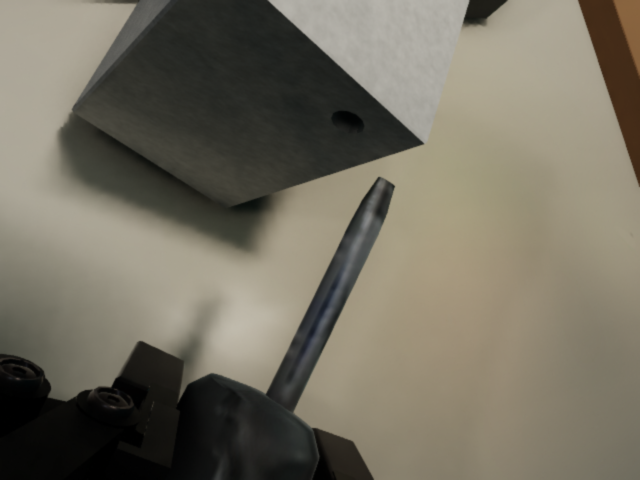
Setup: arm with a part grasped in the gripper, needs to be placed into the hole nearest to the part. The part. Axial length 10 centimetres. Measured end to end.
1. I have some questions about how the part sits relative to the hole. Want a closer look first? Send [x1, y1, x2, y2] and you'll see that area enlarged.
[240, 90, 600, 450]
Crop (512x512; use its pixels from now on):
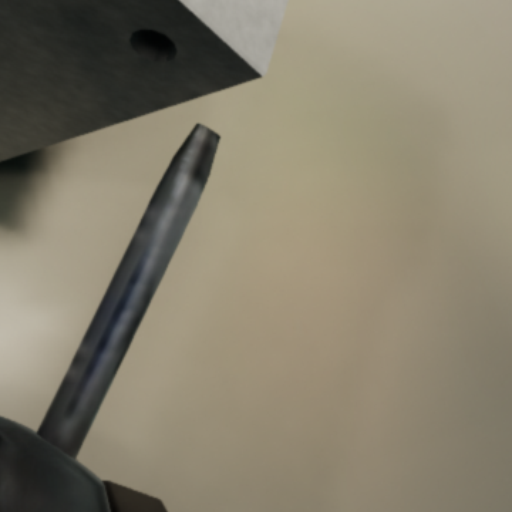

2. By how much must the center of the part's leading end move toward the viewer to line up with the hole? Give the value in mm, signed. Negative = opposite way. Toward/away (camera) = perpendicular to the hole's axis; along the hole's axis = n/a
-3.7

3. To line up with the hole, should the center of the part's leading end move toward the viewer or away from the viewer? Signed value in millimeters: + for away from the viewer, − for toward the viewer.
3.7

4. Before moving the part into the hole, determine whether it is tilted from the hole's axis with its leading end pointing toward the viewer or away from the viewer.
Toward

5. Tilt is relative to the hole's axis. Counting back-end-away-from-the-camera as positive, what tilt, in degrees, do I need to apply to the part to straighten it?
-12 degrees

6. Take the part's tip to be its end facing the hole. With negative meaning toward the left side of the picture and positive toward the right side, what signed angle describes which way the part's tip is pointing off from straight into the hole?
+7°

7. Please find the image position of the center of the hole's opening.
(153, 46)

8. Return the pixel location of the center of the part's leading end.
(208, 130)

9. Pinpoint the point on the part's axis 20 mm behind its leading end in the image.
(133, 282)

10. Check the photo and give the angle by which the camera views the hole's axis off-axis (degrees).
55

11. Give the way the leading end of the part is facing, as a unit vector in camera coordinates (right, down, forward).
[0.45, -0.88, 0.17]

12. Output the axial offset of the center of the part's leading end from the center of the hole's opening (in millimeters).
11.2

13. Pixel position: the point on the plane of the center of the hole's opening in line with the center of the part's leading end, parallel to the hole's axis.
(233, 55)
